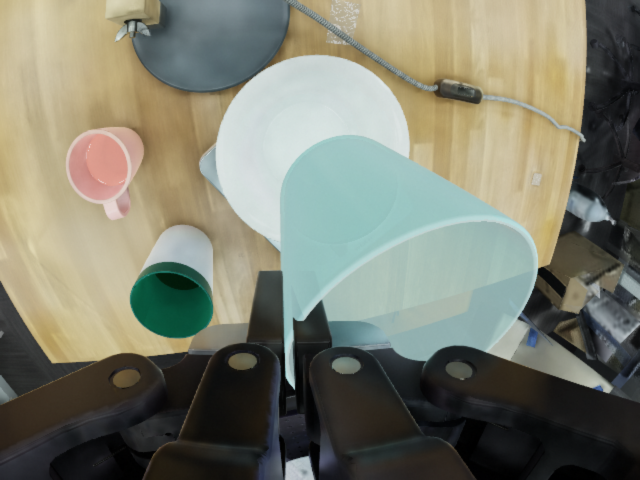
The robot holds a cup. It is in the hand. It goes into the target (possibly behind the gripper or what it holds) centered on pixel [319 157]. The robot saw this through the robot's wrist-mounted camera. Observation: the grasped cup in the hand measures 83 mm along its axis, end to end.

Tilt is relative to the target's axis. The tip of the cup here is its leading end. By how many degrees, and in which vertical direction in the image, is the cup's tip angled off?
7.6° up
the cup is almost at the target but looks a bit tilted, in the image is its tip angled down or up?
its tip is angled up.
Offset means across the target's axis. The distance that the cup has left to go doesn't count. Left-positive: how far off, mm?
14.4 mm
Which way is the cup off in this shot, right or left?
It's off to the left.
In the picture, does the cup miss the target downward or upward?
It misses upward in the picture.
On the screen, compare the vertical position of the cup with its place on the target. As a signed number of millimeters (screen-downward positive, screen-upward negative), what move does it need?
+8.7 mm
